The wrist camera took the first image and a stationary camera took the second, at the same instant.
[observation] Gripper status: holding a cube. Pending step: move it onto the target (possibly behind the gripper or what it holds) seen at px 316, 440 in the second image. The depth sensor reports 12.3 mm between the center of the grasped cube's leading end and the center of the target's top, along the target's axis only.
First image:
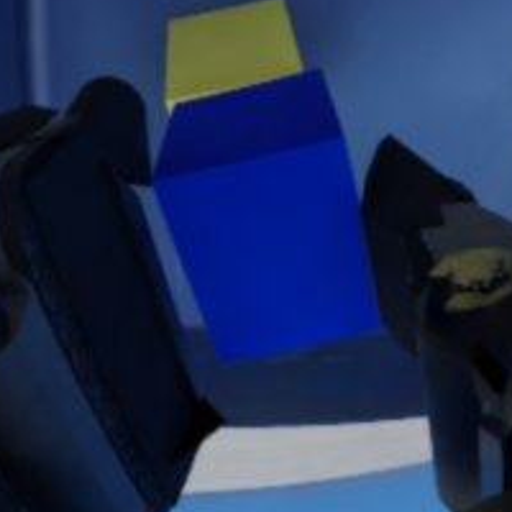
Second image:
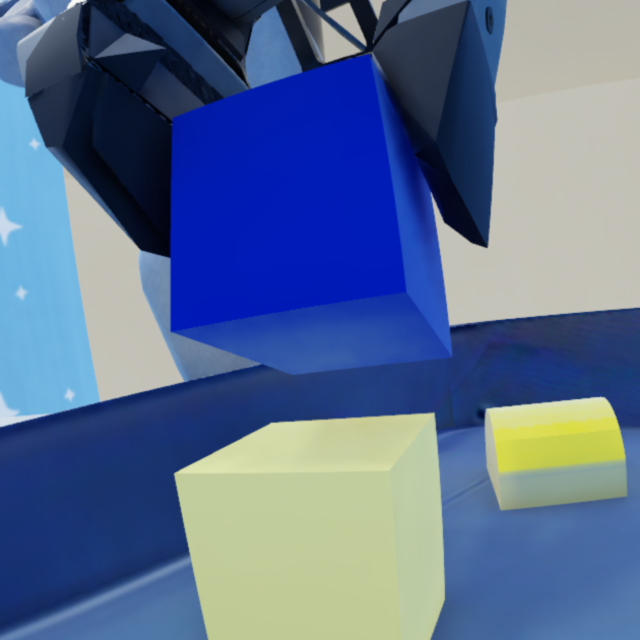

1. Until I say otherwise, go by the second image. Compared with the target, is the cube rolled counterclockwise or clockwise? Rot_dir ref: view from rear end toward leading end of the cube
counterclockwise
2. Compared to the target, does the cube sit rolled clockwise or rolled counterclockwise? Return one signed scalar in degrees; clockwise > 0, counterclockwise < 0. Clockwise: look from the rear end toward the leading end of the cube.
-2
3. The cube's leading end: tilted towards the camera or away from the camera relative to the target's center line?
towards
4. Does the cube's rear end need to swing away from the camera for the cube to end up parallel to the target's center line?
no
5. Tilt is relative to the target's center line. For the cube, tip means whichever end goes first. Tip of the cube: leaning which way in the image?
Left
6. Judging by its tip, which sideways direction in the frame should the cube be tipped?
Right
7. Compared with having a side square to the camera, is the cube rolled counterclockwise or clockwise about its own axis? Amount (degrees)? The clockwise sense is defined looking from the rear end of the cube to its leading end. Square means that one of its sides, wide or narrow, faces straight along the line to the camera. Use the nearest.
clockwise, 18°
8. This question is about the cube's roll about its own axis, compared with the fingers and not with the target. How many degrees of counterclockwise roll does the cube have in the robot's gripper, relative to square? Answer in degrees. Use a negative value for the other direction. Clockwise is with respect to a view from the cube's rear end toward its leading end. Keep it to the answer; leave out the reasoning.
1
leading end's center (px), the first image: (271, 171)
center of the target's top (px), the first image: (249, 141)
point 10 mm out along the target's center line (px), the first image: (253, 174)
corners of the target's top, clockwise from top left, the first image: (164, 101), (304, 71), (324, 175), (200, 200)
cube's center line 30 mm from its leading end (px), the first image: (277, 263)
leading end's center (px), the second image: (333, 344)
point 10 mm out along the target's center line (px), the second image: (305, 366)
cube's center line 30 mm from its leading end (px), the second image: (317, 150)
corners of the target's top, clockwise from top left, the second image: (171, 473), (271, 423), (435, 411), (389, 469)
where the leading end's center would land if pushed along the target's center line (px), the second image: (346, 435)
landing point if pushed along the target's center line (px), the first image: (264, 130)
